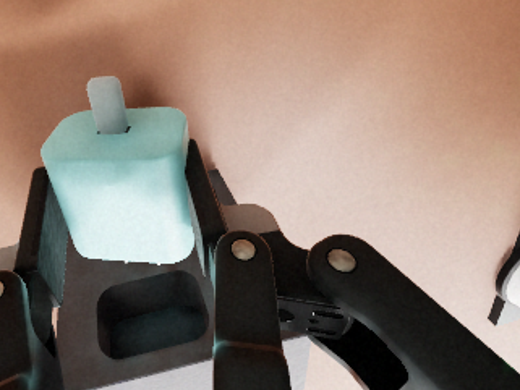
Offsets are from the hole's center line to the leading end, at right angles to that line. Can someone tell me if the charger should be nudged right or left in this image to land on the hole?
It should be nudged left.
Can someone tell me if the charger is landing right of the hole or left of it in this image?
It's landing right of it.
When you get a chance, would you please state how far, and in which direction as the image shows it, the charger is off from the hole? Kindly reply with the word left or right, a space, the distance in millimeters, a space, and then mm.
right 3 mm
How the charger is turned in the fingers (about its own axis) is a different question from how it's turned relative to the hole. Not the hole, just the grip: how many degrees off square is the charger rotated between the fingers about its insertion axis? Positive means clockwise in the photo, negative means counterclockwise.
16°
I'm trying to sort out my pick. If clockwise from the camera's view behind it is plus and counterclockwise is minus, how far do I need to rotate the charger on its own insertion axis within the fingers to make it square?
-16°
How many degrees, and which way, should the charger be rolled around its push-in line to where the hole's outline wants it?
21° counterclockwise.
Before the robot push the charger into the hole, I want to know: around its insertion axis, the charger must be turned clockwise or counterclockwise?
Counterclockwise
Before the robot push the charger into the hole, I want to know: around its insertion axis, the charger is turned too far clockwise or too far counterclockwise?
Too far clockwise
